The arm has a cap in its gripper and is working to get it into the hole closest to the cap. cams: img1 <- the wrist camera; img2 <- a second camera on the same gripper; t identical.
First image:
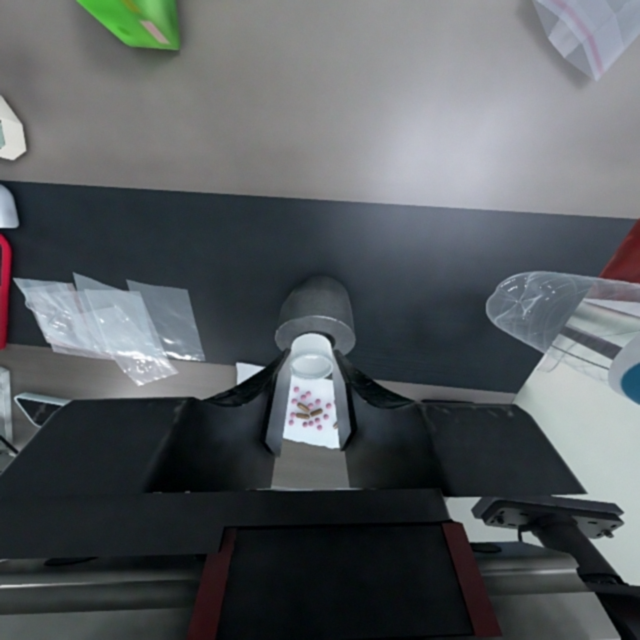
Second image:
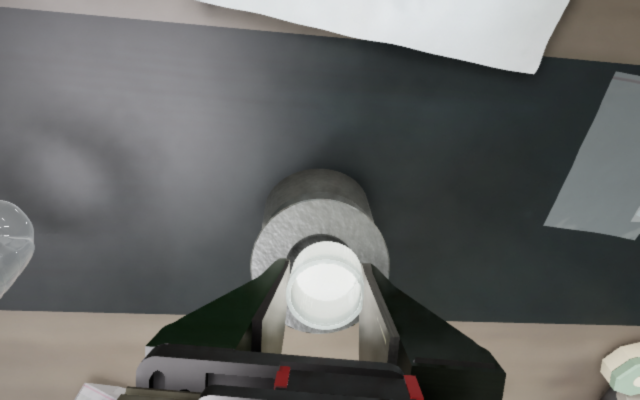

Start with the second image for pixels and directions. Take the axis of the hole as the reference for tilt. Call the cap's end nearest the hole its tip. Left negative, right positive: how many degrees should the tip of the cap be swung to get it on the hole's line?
-3°

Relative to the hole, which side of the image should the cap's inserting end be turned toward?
Left

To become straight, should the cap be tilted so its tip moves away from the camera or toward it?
It should be tilted so its tip moves away from the camera.

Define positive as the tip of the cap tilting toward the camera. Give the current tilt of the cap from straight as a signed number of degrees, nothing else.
8

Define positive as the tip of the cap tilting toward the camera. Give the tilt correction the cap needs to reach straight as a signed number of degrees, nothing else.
-8

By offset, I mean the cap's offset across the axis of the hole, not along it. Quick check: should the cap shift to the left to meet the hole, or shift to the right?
It should shift to the left.
